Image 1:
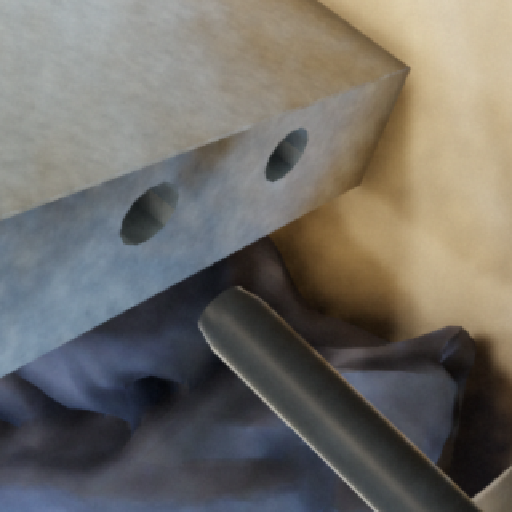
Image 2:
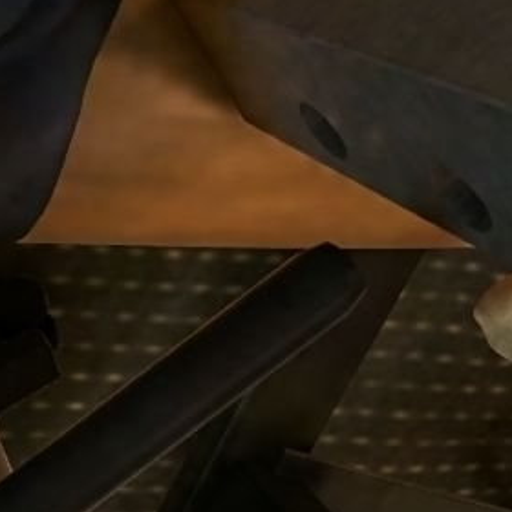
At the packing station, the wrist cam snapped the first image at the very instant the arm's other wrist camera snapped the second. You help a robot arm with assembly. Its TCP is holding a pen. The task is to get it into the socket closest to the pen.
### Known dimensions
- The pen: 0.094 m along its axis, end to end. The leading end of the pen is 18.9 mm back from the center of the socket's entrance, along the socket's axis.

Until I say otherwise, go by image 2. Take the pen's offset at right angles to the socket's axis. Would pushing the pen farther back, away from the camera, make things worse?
No

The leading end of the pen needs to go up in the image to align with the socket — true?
No

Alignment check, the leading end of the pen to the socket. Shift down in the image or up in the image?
Down

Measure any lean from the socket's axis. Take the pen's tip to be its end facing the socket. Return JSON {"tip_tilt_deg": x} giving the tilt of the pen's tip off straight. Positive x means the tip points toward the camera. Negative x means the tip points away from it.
{"tip_tilt_deg": -4}
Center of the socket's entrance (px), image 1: (150, 214)
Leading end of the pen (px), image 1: (219, 307)
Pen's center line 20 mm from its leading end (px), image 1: (307, 393)
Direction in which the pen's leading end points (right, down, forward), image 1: [-0.72, -0.66, 0.22]
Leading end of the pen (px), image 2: (344, 266)
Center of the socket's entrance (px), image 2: (459, 198)
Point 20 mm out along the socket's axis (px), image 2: (343, 287)
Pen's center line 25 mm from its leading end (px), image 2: (200, 376)
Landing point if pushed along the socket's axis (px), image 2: (456, 180)
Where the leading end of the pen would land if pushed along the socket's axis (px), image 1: (137, 237)
